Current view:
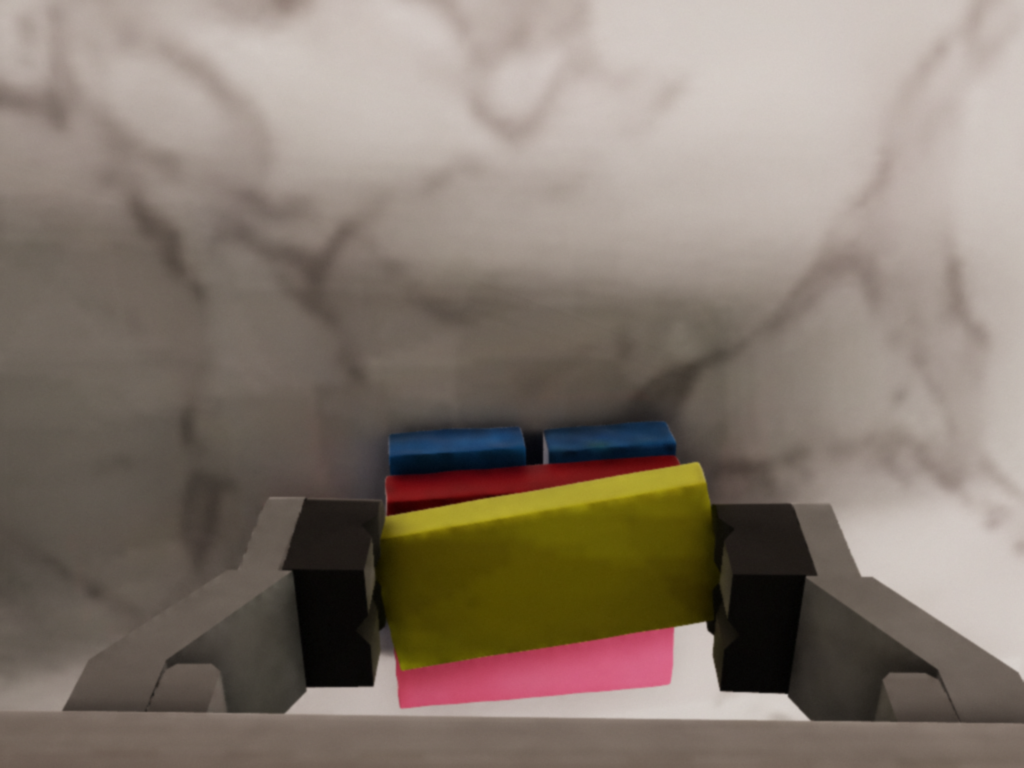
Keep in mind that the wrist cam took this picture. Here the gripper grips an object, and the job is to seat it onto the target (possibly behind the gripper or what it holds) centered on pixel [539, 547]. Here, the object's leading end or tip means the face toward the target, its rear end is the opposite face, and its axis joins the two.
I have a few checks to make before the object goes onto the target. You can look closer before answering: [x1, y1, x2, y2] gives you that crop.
[300, 250, 800, 750]
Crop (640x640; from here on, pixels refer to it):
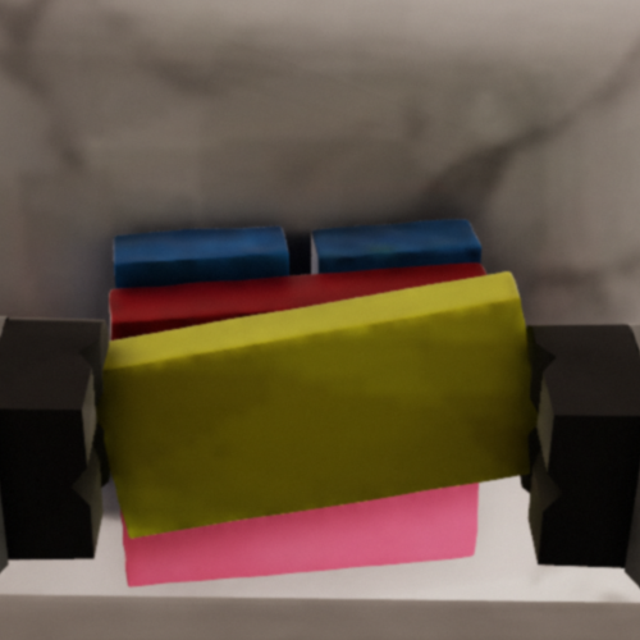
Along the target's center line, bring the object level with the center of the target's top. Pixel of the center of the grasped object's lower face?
(302, 325)
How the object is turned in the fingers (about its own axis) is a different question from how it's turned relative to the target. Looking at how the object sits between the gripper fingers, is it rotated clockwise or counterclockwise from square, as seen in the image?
Counterclockwise
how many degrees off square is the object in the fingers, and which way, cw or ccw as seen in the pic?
11.4° ccw
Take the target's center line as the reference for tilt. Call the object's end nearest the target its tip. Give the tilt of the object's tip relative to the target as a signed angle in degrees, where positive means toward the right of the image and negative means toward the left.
+5.8°
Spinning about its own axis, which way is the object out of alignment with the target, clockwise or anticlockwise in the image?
It's out anticlockwise.
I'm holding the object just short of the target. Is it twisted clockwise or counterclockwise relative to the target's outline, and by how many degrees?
Counterclockwise, 10.0 degrees.
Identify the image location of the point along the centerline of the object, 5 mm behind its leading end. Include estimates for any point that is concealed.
(317, 414)
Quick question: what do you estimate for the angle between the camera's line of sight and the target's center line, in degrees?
36.6
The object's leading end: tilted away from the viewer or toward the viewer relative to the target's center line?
away
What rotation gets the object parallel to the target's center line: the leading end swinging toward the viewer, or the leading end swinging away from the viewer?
toward
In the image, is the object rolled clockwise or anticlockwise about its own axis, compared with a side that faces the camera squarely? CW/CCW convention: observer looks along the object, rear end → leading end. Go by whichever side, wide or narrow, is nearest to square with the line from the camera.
anticlockwise
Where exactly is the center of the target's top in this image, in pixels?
(306, 380)
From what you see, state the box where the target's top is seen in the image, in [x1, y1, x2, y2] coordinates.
[106, 292, 500, 466]
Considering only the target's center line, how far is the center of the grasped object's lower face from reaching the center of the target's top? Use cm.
1.2 cm
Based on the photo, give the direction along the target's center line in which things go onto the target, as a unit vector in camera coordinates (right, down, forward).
[-0.11, -0.46, 0.88]
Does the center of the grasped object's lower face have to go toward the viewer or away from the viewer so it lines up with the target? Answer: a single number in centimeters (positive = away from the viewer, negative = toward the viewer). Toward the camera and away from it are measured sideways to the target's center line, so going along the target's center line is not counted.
0.7
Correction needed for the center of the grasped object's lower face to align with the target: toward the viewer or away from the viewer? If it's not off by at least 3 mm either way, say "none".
away
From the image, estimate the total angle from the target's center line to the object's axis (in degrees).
11.4
